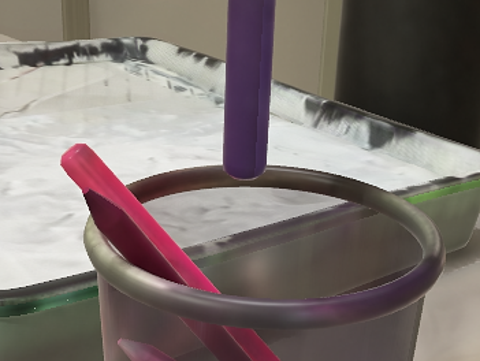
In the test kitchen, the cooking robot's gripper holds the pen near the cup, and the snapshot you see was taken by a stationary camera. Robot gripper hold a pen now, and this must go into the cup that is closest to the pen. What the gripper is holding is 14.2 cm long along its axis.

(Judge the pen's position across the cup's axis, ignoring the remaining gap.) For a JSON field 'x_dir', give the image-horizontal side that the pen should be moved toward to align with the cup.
right

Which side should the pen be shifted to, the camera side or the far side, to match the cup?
The camera side, 4 mm.
